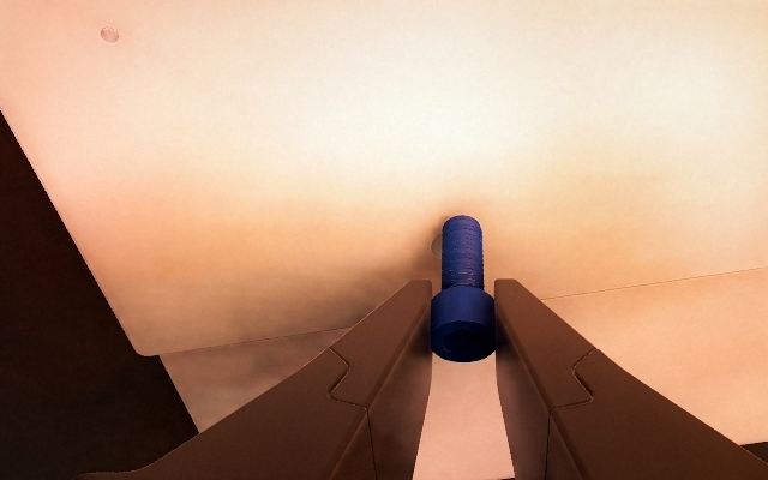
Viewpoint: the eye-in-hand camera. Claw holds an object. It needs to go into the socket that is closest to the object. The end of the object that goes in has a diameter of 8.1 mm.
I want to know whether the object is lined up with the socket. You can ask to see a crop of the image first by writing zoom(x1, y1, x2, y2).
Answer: zoom(330, 140, 580, 390)
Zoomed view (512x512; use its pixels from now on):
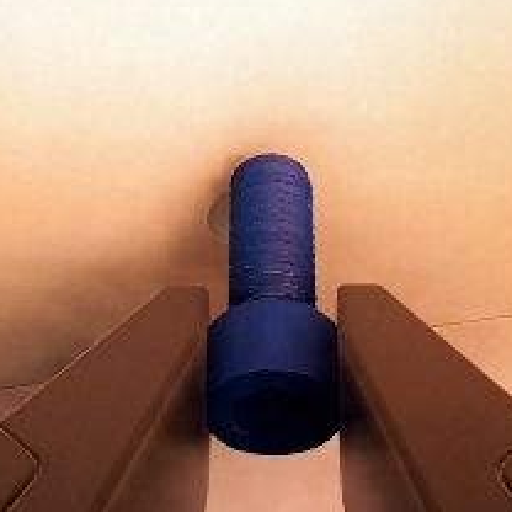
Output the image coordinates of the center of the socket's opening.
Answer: (251, 215)
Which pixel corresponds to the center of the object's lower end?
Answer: (270, 182)
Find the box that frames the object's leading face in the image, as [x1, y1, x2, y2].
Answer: [229, 153, 312, 211]
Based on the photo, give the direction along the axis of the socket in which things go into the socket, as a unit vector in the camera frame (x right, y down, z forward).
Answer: [-0.10, -0.69, 0.71]
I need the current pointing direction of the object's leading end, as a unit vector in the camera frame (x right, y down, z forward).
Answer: [0.07, -0.71, 0.70]
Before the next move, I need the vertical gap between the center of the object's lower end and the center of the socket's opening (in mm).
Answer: 2.7 mm
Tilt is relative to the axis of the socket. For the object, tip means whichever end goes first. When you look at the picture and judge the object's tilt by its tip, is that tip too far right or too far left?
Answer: The tip is too far right.
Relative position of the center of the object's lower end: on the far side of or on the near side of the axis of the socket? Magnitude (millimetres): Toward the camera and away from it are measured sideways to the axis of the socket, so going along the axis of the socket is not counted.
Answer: Near side, 6.7 mm
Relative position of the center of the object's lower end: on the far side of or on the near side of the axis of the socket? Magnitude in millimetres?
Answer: Near side, 6.7 mm
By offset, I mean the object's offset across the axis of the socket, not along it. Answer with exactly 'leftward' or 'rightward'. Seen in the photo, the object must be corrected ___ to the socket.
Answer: leftward
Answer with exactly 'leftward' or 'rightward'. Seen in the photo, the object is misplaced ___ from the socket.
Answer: rightward
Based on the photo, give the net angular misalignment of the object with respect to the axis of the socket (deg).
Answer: 10 degrees
